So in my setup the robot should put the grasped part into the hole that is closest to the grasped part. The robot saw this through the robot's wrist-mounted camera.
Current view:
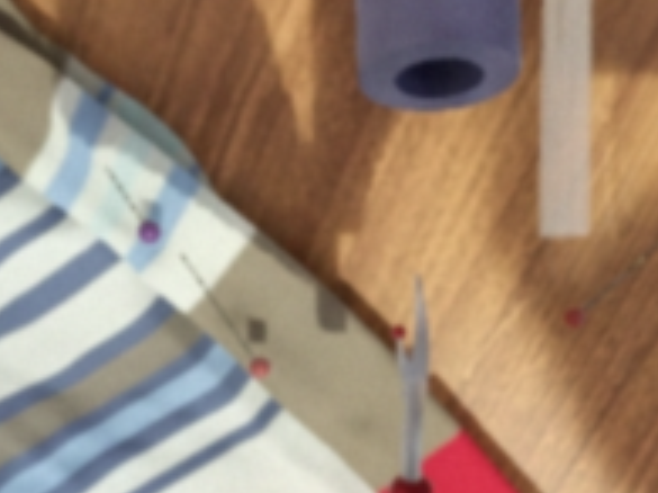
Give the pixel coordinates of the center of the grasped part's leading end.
(418, 273)
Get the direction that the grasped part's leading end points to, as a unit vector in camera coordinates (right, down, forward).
[0.01, -0.97, -0.23]
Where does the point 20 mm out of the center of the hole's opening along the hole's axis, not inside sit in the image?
(441, 232)
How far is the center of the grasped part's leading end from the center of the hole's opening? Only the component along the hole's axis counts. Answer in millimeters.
26 mm
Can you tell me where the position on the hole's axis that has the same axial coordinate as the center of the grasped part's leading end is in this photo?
(442, 274)
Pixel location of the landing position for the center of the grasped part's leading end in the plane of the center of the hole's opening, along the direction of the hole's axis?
(414, 75)
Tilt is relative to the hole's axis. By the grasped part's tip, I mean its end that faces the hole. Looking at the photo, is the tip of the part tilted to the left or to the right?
To the right.
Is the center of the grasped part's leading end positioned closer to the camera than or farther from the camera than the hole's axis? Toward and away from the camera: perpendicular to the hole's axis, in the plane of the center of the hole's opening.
closer
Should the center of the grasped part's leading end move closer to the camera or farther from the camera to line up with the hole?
farther
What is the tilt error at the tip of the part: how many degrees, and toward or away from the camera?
14° toward the camera
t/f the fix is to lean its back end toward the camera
true
